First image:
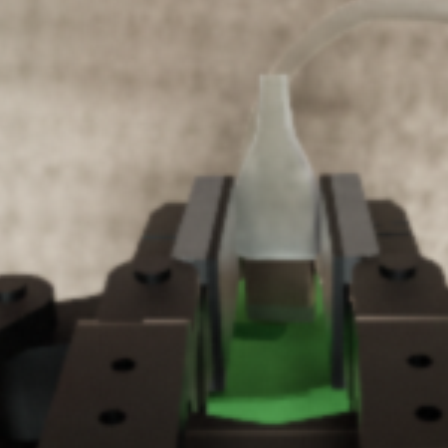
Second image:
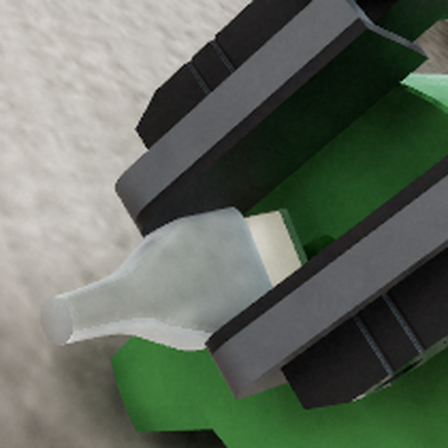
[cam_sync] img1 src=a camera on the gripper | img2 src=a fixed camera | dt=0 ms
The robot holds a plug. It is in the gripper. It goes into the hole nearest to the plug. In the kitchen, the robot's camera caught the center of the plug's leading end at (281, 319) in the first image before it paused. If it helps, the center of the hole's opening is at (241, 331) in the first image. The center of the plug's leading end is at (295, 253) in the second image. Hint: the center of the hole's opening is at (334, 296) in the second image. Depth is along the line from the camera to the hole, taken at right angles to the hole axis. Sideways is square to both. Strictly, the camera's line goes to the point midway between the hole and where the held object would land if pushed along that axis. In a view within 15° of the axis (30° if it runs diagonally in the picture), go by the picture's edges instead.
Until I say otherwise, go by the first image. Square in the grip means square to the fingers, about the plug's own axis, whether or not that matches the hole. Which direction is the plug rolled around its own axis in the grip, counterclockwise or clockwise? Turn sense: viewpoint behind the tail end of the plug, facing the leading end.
clockwise

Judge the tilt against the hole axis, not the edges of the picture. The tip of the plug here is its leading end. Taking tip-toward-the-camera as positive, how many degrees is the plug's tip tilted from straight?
1.7 degrees

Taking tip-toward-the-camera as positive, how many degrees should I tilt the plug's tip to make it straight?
-1.7 degrees

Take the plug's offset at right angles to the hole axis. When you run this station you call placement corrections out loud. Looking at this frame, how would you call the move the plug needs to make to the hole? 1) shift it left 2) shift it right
1

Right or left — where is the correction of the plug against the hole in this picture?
Left

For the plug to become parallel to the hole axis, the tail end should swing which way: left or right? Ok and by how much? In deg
0.0°

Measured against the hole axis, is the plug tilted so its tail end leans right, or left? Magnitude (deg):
0.0°
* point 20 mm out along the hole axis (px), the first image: (237, 224)
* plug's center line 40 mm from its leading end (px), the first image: (274, 98)
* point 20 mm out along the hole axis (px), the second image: (250, 325)
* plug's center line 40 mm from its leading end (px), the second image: (84, 313)
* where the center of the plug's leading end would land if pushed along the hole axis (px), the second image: (304, 251)
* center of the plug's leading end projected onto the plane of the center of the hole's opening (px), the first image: (281, 330)
